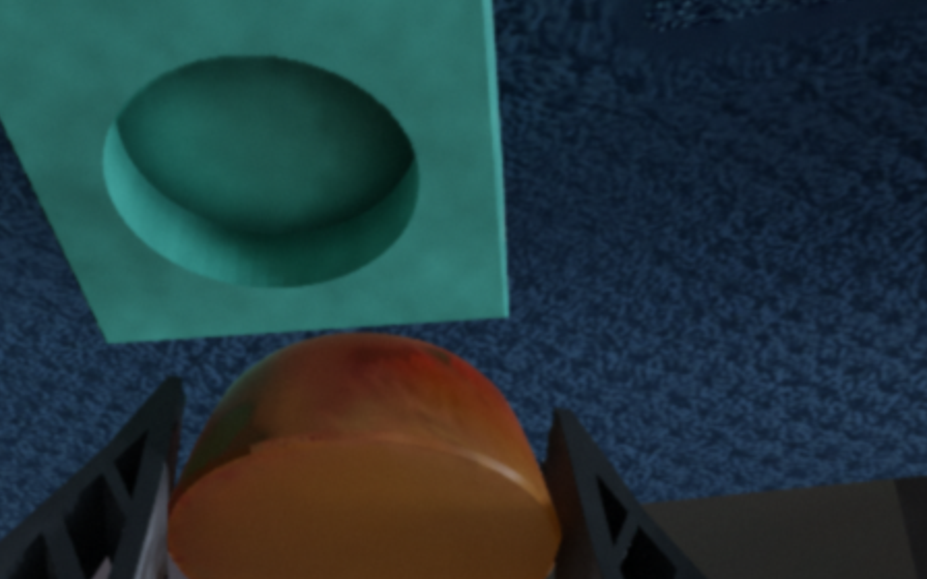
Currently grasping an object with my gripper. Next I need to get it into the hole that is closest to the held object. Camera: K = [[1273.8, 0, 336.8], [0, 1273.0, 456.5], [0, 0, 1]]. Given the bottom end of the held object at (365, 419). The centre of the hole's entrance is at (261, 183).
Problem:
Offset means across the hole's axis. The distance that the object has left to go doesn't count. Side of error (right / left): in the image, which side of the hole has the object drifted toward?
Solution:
Right
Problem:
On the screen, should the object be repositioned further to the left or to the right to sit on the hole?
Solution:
It should be repositioned further to the left.
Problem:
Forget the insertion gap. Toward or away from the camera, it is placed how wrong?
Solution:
Too far away from the camera
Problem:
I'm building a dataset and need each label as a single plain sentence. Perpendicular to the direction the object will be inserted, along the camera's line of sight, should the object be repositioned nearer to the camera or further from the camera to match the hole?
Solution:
It should be repositioned nearer to the camera.
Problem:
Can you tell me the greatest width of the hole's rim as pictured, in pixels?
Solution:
317 px
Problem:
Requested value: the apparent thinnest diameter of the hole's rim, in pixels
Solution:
230 px
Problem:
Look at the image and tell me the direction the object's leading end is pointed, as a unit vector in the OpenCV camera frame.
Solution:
[0.04, -0.82, 0.57]
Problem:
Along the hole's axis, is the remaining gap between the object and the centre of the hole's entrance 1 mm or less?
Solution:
No
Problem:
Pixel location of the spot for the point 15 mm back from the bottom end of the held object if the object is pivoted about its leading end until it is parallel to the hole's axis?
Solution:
(361, 539)
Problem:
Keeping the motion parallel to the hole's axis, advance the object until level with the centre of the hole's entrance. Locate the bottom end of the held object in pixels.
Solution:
(373, 197)
